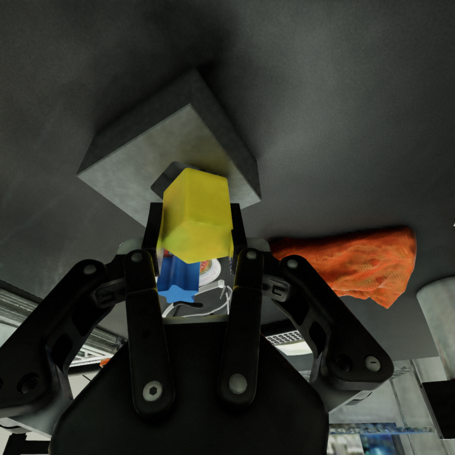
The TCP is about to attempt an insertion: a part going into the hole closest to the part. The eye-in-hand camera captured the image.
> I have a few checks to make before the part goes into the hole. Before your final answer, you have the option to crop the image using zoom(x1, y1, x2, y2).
zoom(100, 130, 280, 310)
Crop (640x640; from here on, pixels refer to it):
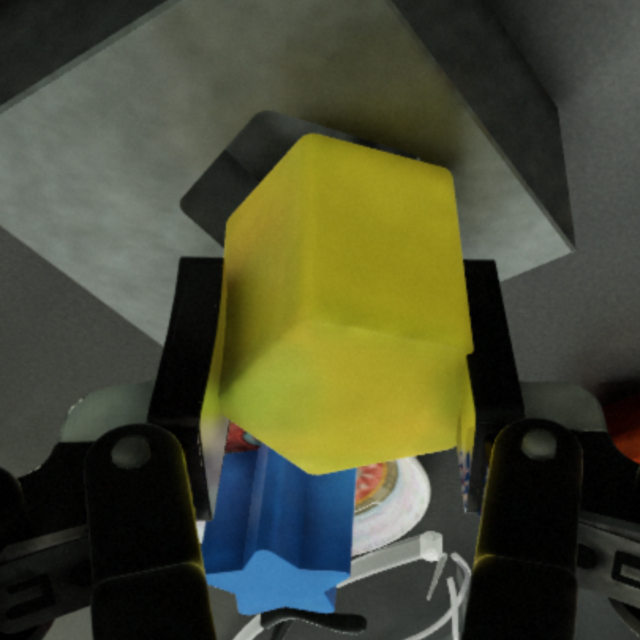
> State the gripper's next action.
Tilt the part's tail end 3° left, pivoting on its leading end. Shift the part 6.8 mm left. Then slide it straight in.
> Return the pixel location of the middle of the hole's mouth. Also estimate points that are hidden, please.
(310, 211)
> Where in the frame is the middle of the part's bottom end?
(348, 222)
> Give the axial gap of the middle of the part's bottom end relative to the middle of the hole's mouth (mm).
2.2
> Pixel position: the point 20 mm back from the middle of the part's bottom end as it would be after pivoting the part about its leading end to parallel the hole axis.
(342, 308)
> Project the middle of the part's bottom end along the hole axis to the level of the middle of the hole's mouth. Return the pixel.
(349, 214)
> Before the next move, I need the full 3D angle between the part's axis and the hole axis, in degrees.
4
